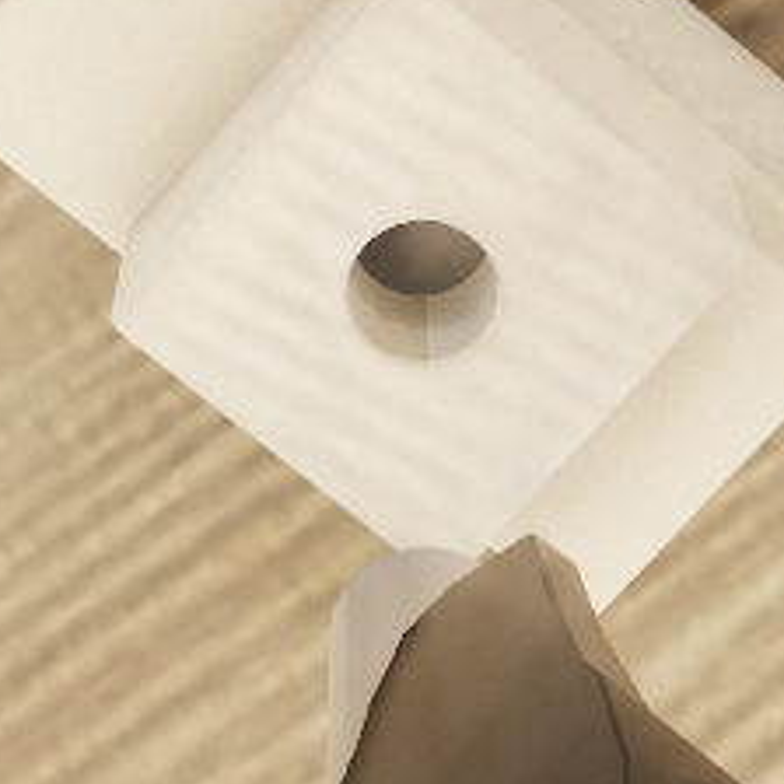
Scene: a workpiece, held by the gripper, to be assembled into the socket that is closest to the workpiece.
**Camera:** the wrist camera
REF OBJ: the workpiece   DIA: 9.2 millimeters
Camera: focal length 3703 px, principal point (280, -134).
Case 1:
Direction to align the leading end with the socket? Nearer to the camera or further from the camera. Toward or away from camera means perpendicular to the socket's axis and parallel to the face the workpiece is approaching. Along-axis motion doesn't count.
further
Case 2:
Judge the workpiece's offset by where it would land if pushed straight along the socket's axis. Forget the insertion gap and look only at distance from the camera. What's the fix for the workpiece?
Move it away from the camera.
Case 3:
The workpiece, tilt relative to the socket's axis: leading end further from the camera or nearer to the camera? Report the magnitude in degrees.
0.0°
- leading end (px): (426, 632)
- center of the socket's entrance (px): (422, 295)
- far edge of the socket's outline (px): (424, 367)
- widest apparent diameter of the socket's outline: 153 px
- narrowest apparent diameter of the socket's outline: 143 px
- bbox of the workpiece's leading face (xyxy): [330, 543, 522, 720]
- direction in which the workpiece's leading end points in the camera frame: [0.02, -0.24, 0.97]
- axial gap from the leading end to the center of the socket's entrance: 58 mm
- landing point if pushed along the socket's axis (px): (418, 226)
